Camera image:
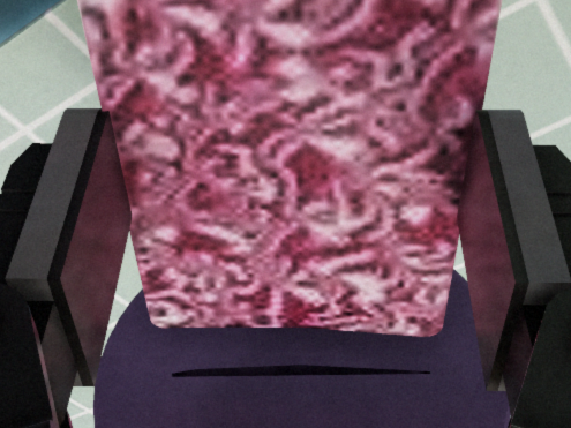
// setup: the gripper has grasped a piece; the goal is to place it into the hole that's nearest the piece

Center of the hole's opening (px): (299, 370)
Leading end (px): (296, 329)
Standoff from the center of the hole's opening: 22 mm
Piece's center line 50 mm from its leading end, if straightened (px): (271, 136)
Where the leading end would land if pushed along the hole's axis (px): (303, 388)
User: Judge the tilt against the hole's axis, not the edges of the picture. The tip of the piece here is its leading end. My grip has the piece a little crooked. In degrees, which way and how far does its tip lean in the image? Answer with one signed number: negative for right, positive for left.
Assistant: 4°
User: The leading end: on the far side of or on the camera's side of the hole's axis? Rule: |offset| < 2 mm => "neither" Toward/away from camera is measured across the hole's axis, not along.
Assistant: Camera's side
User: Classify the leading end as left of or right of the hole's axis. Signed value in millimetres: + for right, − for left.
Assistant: 0
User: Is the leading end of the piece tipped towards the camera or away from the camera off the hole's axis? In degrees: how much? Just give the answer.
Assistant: Towards, 4°
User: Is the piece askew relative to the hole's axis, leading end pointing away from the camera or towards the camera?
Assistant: Towards
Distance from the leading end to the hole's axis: 5 mm
